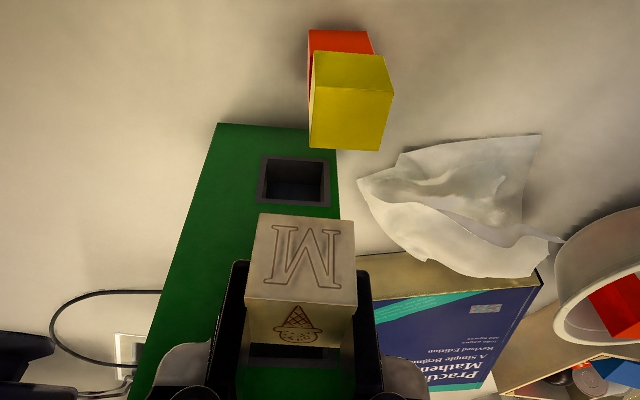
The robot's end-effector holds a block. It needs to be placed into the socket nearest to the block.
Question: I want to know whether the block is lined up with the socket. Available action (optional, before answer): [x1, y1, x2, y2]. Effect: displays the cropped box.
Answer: [190, 220, 370, 400]
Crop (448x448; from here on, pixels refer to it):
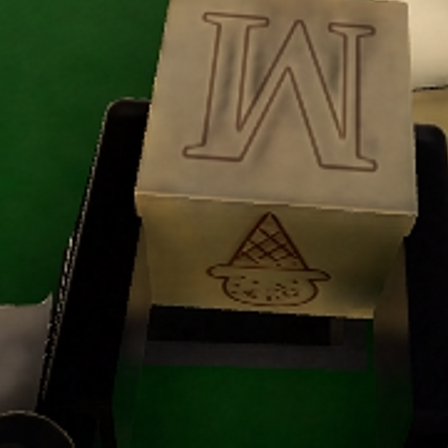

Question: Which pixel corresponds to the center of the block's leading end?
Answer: (269, 206)

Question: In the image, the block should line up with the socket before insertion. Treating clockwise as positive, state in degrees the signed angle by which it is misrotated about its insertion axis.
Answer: +2°

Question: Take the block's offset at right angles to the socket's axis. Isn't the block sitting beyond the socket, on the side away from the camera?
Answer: No

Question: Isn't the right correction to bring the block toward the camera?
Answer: No

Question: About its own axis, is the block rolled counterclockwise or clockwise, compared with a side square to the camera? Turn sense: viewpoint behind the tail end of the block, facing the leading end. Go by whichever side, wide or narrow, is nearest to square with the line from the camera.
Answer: counterclockwise

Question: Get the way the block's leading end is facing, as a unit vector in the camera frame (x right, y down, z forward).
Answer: [-0.10, 0.67, 0.73]

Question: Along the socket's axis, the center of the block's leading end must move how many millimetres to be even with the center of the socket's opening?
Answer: 13 mm

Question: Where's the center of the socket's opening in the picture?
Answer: (240, 240)

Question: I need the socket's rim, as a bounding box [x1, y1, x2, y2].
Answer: [121, 147, 344, 346]

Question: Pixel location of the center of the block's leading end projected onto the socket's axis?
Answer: (243, 195)

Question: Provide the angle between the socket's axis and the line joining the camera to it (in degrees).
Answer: 26

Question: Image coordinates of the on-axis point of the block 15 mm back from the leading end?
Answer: (276, 151)

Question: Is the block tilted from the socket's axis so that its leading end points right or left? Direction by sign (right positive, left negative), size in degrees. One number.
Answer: 0
